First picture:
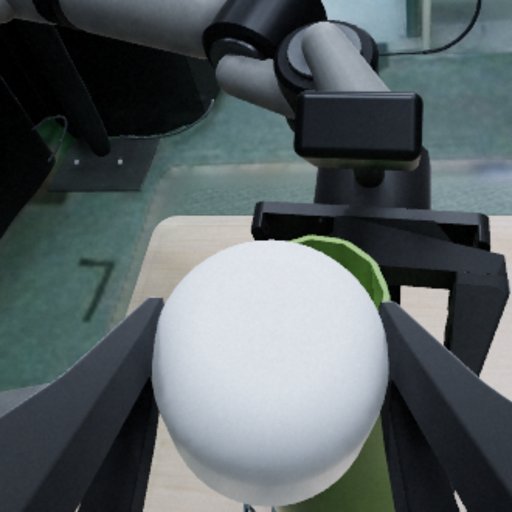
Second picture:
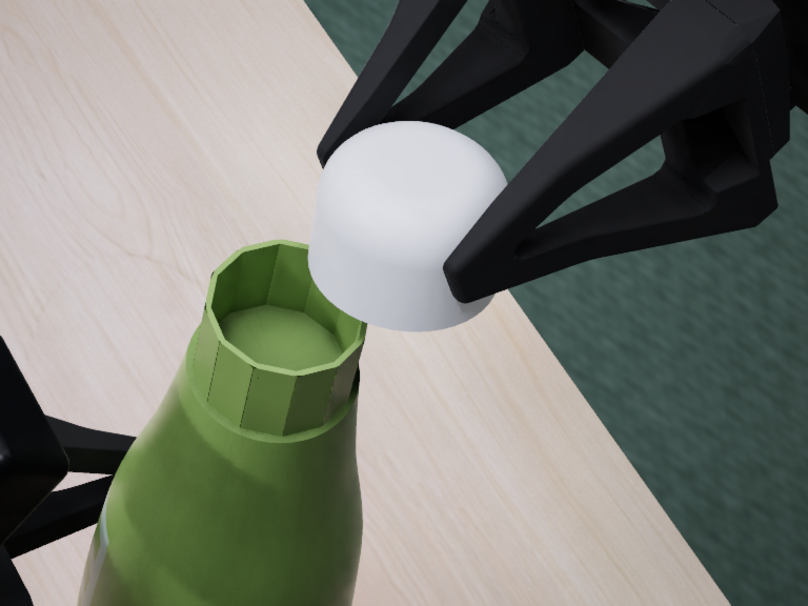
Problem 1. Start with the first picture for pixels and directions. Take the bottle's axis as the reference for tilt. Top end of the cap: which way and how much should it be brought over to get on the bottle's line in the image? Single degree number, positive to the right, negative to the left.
-10°
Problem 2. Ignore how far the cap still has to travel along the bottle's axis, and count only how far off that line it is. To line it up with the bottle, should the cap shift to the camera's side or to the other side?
the other side
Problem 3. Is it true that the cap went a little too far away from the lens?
No
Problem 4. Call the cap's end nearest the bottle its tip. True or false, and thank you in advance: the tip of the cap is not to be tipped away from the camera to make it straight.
True
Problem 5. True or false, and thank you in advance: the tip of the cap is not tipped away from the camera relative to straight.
False
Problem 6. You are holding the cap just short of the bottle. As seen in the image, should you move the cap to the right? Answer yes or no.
Yes
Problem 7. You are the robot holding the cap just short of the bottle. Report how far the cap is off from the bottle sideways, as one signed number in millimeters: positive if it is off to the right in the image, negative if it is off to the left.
-15.2 mm
